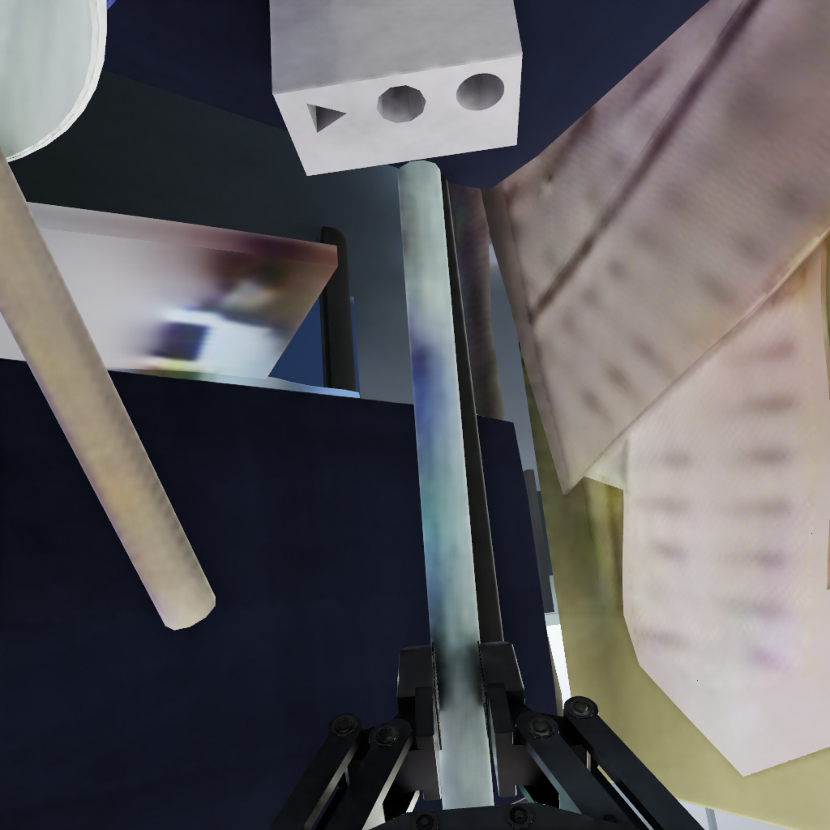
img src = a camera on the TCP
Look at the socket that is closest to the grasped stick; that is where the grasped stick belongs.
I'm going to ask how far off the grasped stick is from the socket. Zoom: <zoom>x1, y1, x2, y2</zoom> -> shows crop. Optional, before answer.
<zoom>240, 30, 590, 380</zoom>
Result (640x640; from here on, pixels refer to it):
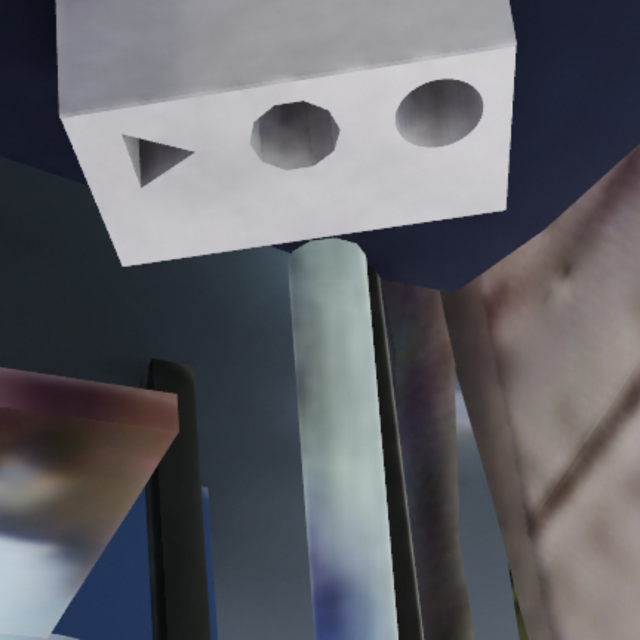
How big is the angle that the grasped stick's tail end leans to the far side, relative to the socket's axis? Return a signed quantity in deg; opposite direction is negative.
7
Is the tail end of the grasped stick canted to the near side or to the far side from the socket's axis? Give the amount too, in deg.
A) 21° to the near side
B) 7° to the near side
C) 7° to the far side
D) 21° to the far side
C
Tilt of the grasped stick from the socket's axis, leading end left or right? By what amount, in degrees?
1° right
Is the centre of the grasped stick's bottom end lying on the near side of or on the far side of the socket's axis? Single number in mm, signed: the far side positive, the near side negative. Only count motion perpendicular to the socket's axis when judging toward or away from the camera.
4.6
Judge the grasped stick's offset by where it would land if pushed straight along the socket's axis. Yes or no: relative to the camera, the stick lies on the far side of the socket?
Yes
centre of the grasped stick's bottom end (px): x=326, y=260
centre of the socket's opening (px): x=294, y=136
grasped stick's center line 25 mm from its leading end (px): x=337, y=401
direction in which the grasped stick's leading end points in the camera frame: [-0.07, -0.98, 0.18]
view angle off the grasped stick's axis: 59°
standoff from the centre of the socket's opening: 21.4 mm
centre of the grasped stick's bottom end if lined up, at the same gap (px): x=305, y=244
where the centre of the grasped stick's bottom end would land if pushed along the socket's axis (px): x=315, y=154
